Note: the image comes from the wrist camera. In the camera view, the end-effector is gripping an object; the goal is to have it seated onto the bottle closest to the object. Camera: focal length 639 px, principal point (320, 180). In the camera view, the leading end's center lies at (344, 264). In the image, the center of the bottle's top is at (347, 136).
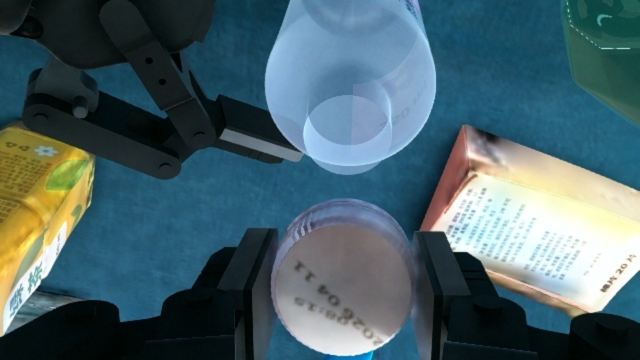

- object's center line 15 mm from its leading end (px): (343, 284)
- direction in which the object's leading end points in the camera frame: [0.05, -0.16, 0.99]
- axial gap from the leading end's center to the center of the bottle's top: 38.4 mm
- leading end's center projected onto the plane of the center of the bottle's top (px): (346, 184)
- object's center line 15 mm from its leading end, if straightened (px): (343, 305)

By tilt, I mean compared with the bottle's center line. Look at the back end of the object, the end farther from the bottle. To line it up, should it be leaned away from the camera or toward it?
Away

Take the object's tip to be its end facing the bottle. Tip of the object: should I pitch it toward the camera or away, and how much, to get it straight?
Toward, 20°

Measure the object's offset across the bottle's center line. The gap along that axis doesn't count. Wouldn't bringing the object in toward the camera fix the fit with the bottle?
Yes
